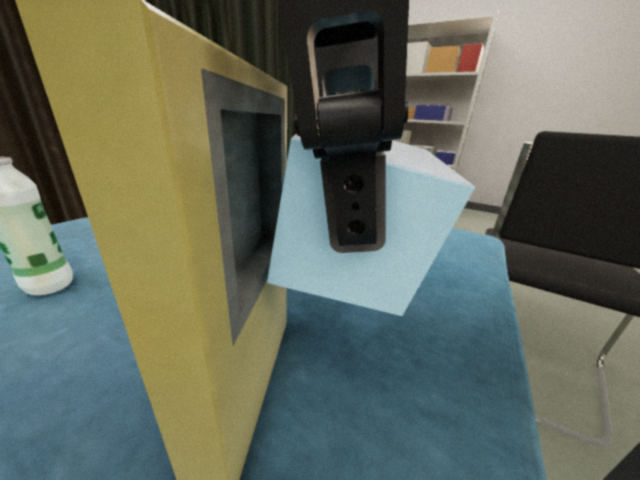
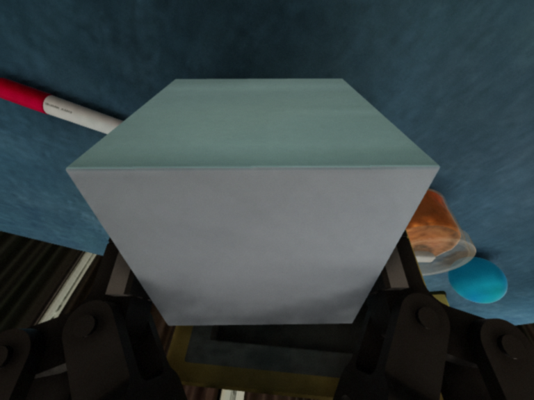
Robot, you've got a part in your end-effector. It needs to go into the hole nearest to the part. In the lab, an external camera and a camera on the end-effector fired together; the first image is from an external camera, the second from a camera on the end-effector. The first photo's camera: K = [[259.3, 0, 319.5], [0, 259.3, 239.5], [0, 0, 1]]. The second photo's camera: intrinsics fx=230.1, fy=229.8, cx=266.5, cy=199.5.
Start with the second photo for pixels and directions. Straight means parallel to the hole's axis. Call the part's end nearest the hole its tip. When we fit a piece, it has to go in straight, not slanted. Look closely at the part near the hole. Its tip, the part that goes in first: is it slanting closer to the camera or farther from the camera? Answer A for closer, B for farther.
A
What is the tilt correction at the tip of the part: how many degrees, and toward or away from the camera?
10° away from the camera
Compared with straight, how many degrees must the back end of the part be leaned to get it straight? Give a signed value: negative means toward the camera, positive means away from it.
-10°
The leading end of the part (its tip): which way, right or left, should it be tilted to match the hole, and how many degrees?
Left, 2°
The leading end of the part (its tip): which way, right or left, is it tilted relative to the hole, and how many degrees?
Right, 2°
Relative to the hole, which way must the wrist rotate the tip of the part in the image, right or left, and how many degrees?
Left, 2 degrees
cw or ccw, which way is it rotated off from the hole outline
ccw
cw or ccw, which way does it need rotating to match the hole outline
cw
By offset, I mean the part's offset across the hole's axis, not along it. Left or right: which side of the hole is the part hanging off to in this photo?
left
